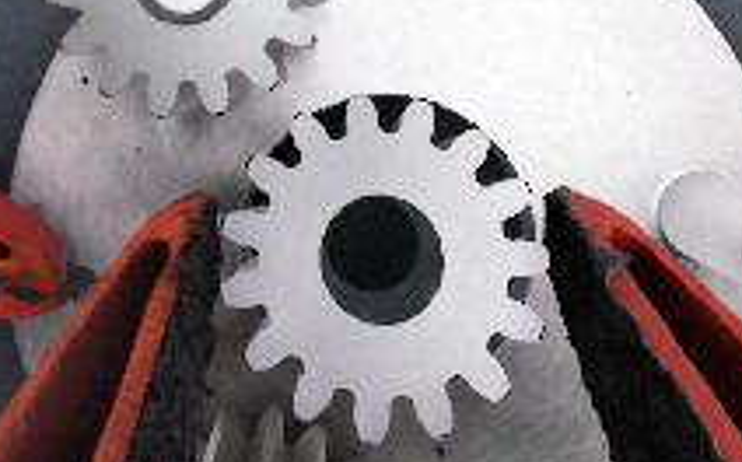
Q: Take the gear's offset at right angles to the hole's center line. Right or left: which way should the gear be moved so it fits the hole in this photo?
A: right
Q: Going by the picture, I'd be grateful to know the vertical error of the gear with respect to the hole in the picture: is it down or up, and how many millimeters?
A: Up, 1.9 mm
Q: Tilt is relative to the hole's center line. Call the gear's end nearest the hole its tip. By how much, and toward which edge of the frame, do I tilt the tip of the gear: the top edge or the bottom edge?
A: 10° toward the top edge
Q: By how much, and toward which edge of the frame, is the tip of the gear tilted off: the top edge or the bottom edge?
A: 10° toward the bottom edge
